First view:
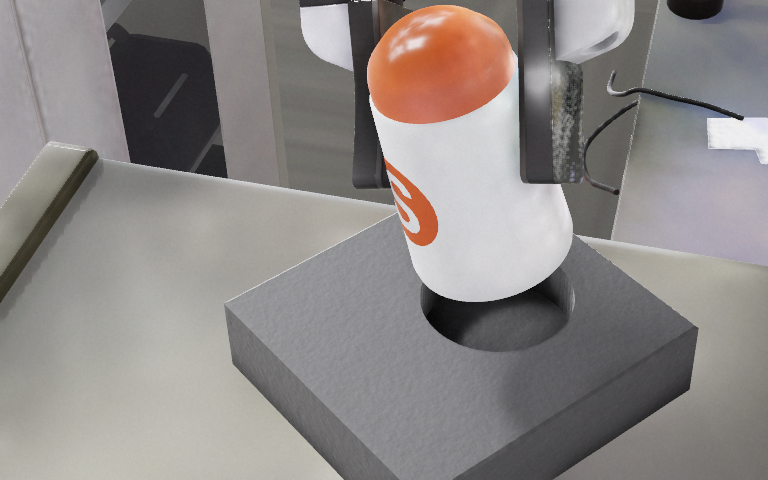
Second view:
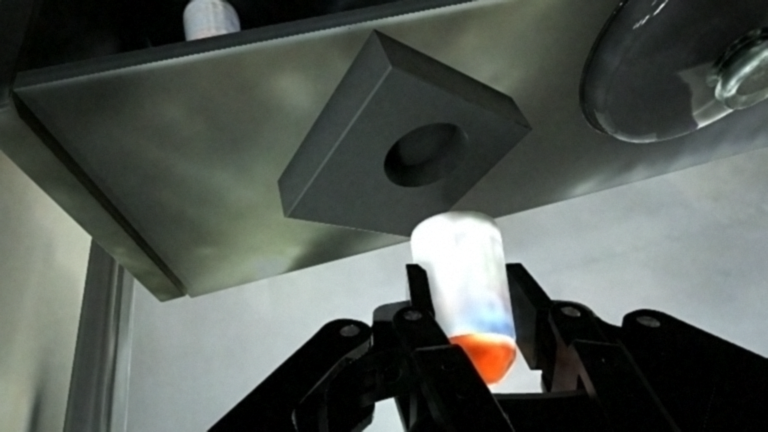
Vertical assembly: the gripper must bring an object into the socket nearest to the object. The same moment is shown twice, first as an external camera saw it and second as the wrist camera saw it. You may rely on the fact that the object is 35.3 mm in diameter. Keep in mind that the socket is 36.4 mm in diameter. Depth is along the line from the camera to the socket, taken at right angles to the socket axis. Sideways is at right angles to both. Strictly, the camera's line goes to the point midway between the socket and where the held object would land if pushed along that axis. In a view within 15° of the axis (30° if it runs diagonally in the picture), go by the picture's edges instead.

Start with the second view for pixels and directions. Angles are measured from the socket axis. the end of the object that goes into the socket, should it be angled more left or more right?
left
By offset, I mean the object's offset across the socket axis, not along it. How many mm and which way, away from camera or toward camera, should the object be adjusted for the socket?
15.0 mm toward the camera.
